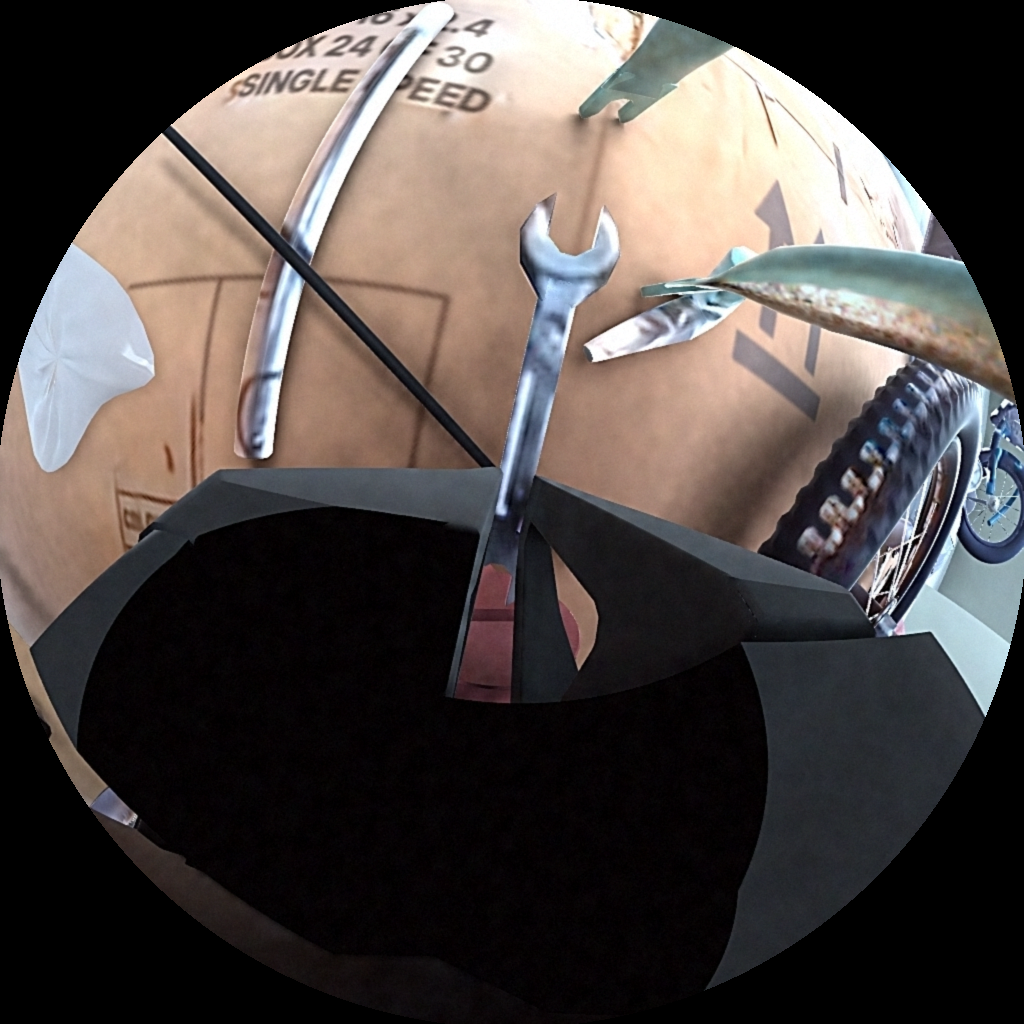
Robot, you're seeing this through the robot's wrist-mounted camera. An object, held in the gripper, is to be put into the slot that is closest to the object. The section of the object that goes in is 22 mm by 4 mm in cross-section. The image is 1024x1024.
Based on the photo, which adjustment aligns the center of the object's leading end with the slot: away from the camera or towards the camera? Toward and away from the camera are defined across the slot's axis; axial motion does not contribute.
Towards
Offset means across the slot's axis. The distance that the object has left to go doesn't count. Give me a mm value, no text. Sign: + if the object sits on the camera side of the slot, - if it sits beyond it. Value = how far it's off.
-3.4
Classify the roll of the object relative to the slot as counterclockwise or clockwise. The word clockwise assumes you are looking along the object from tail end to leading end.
Clockwise
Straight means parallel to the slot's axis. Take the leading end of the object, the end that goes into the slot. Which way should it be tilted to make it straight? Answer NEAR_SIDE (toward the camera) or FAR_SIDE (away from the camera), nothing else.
NEAR_SIDE
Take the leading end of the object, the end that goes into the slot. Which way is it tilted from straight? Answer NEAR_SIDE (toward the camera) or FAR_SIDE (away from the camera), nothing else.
FAR_SIDE
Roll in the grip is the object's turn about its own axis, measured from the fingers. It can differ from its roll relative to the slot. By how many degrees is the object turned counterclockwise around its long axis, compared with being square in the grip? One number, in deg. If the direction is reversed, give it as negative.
1
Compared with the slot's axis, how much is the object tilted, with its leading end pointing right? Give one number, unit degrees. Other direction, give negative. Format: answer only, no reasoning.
-1
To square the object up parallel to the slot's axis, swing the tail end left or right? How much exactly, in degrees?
1 degree left
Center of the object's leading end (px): (488, 601)
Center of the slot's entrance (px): (486, 615)
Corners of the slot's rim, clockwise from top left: (445, 607), (521, 609), (527, 621), (447, 620)
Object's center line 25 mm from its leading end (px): (504, 530)
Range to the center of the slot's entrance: 10.9 cm
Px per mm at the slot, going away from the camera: 1.9
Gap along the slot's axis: 2.9 mm
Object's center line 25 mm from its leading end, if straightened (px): (502, 526)
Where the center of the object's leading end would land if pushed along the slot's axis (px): (486, 608)
